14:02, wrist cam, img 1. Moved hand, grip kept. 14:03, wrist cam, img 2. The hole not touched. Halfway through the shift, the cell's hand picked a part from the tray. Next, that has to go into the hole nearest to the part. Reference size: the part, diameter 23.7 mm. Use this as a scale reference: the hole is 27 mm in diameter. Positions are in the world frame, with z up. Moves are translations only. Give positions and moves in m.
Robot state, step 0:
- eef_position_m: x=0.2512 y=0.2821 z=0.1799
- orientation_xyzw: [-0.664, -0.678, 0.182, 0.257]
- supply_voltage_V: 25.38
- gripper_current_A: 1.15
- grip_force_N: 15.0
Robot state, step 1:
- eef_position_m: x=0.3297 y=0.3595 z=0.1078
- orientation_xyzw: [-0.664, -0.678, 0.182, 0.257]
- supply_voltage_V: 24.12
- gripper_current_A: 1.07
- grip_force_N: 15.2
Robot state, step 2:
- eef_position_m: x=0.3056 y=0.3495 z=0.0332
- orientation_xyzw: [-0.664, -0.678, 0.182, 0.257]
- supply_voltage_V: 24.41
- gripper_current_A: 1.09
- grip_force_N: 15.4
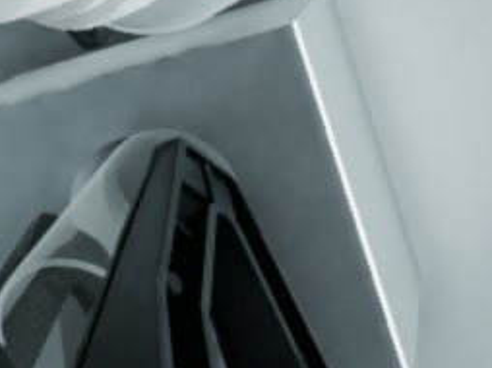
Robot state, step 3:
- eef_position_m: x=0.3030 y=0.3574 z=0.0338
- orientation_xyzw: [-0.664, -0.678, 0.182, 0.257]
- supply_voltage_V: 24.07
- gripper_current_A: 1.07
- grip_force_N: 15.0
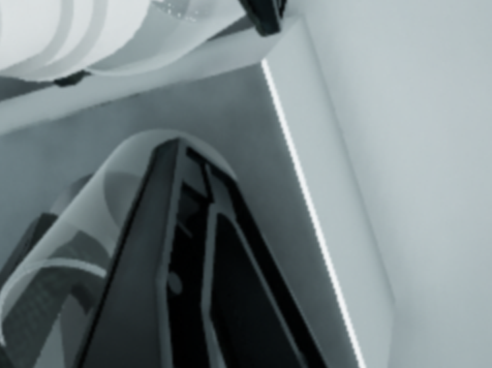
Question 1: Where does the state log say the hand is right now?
x=0.3030 y=0.3574 z=0.0338
